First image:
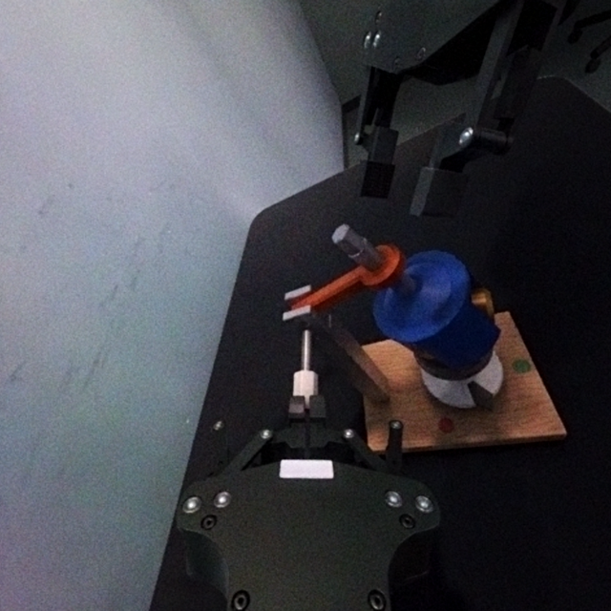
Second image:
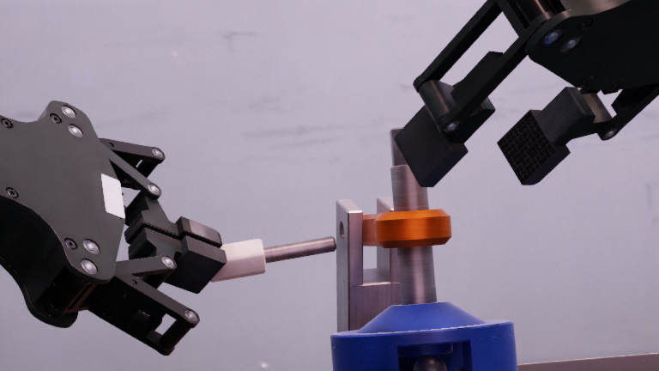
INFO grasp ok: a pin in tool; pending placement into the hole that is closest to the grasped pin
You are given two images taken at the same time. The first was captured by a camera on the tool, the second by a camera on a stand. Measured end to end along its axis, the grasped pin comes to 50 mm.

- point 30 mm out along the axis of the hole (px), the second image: (265, 236)
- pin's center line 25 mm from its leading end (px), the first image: (306, 368)
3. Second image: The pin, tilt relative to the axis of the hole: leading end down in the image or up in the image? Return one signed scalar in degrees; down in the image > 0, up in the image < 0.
-6
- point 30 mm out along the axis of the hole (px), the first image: (301, 366)
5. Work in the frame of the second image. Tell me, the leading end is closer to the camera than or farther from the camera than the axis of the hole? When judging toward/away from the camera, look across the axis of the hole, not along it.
farther
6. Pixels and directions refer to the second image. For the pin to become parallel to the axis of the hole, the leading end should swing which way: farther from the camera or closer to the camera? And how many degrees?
5° farther
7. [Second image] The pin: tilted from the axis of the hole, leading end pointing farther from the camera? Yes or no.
no
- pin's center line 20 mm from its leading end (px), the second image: (284, 252)
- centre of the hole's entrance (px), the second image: (342, 230)
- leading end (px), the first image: (307, 331)
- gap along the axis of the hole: 2.8 mm
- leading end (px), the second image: (335, 243)
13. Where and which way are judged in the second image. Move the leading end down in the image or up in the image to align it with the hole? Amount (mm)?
4.6 mm up
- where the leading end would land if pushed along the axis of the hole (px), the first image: (307, 327)
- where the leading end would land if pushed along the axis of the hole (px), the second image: (342, 242)
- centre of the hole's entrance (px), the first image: (303, 324)
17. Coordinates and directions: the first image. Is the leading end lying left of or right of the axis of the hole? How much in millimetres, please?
2.4 mm right
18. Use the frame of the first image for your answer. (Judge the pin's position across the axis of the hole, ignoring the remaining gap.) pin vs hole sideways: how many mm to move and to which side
2.4 mm, left
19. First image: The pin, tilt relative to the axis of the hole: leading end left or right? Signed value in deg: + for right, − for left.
0
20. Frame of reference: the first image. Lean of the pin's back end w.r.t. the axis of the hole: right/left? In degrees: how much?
0°
